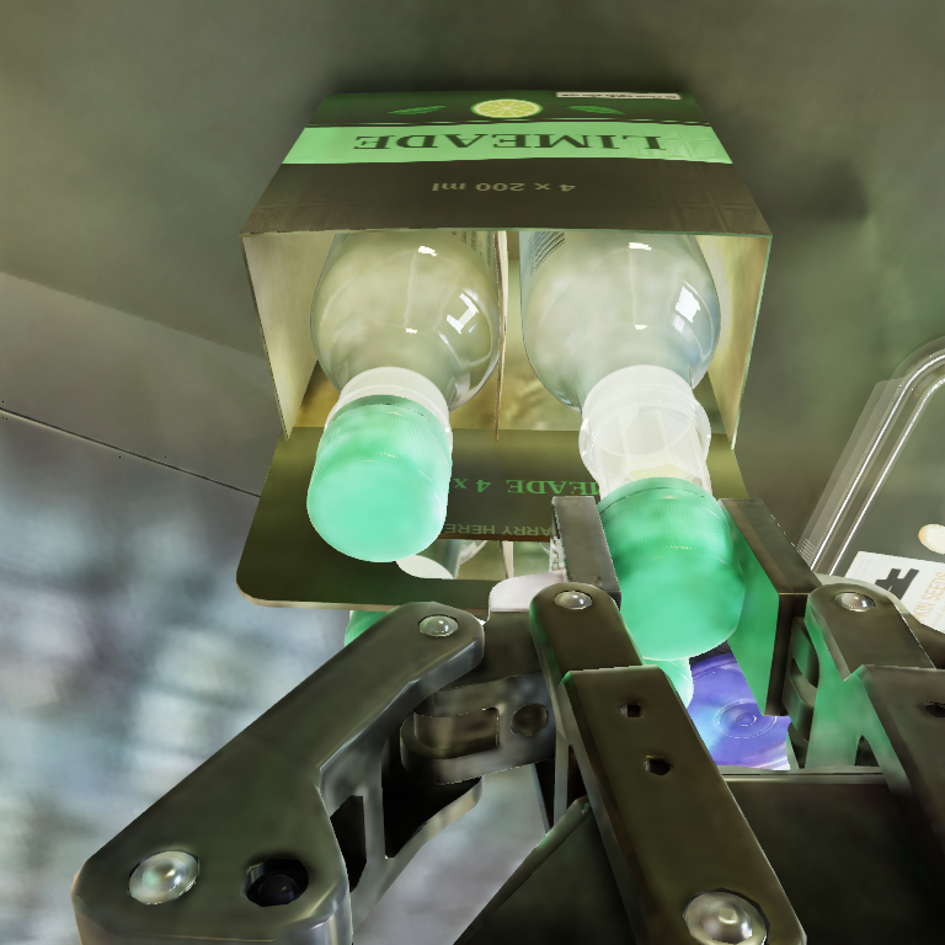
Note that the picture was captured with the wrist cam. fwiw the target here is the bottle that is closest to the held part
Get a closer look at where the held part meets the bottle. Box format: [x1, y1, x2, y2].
[530, 420, 800, 690]
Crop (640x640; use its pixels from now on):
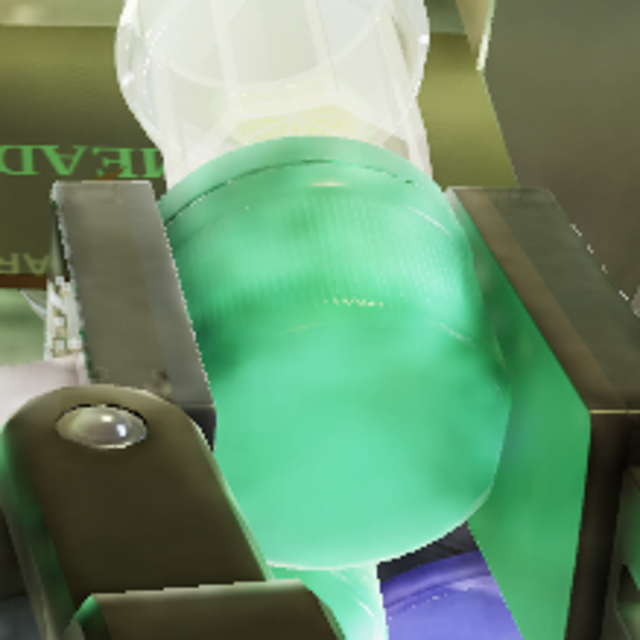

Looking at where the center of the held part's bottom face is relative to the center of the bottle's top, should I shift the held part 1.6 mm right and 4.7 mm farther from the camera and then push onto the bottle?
Not yet. That move goes the wrong way. Move the held part 1.6 mm right and 4.7 mm closer to the camera. Then guide it straight on.
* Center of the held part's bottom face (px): [293, 263]
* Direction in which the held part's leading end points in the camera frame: [0.02, -0.59, 0.81]
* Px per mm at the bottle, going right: 13.3
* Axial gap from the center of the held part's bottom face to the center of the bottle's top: 2.1 mm
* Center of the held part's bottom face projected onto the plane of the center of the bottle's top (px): [290, 246]
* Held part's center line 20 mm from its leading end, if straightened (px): [330, 451]
